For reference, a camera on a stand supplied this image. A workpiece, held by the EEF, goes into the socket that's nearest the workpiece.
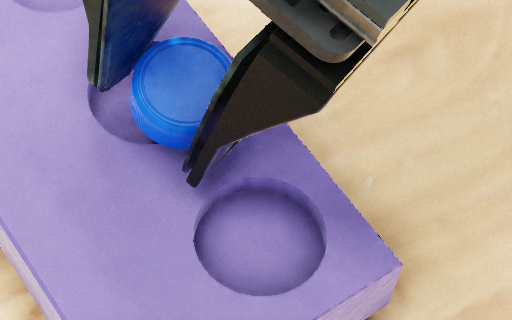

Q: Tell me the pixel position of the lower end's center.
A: (183, 100)
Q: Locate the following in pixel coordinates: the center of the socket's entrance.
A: (150, 91)
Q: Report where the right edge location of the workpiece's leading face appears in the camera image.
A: (235, 101)
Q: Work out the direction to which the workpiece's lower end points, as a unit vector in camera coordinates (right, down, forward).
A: [-0.13, 0.37, 0.92]
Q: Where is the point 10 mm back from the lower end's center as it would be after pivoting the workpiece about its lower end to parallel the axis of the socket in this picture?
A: (182, 80)
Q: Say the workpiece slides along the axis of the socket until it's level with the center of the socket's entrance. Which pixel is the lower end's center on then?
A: (183, 107)
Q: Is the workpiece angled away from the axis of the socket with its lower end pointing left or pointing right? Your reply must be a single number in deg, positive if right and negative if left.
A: -4
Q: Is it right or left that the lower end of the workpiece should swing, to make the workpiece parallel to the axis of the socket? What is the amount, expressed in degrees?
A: 4 degrees right
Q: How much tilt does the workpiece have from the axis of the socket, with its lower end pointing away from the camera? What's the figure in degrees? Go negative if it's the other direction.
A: +9
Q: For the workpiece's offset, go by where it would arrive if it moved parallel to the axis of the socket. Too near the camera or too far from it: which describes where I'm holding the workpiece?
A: Too near the camera.
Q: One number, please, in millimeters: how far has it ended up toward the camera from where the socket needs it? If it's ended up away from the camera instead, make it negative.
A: +5.9 mm
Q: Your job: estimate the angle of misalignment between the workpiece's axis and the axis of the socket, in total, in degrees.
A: 10
